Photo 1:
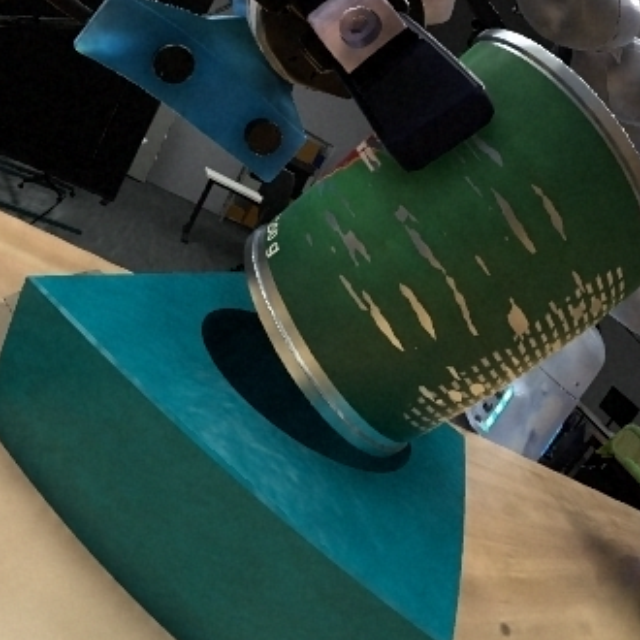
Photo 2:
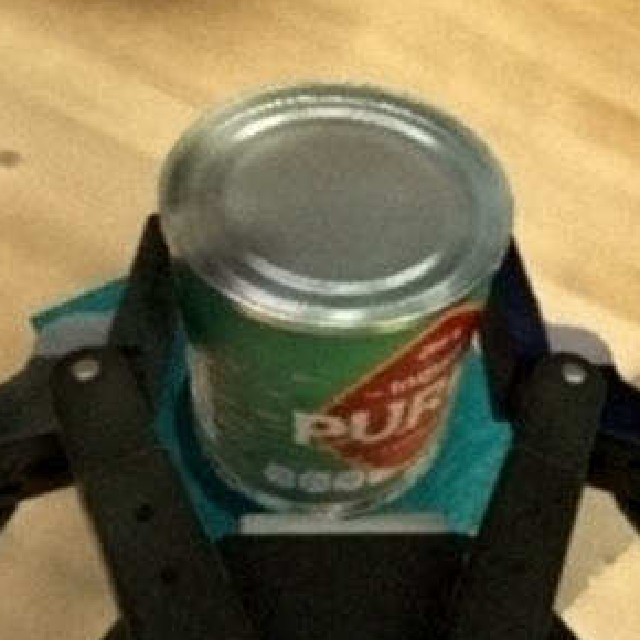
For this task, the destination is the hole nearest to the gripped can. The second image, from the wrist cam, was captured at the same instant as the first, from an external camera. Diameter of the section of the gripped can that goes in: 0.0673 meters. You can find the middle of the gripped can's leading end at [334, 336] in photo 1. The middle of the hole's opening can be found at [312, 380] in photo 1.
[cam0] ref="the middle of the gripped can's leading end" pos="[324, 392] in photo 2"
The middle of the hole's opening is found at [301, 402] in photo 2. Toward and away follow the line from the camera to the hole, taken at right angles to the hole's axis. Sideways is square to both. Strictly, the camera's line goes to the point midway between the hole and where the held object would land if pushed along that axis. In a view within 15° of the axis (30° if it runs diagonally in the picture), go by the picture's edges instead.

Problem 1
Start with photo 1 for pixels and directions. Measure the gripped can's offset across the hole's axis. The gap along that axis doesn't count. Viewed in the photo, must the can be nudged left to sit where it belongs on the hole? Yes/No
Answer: No
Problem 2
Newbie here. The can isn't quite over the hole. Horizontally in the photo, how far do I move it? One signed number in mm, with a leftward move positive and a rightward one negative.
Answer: -2.1 mm
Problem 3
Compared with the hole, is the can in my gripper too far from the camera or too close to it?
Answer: It's too close to the camera.
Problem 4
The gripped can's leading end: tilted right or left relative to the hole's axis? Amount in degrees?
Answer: Left, 21 deg
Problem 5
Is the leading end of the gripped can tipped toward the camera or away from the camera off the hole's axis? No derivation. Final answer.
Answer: Away
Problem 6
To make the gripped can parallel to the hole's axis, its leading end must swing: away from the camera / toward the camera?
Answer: Toward
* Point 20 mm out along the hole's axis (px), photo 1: [354, 320]
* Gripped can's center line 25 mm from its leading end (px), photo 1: [413, 280]
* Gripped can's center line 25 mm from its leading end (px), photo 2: [328, 337]
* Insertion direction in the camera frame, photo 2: [-0.29, 0.39, 0.87]
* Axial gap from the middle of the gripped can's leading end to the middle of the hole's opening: 14.2 mm
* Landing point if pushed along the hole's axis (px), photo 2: [313, 402]
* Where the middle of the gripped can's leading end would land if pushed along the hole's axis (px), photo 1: [304, 379]
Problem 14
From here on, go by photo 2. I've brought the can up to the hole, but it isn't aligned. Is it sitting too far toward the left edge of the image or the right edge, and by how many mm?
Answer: The right edge, 3.6 mm
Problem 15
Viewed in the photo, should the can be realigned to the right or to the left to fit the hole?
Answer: Left
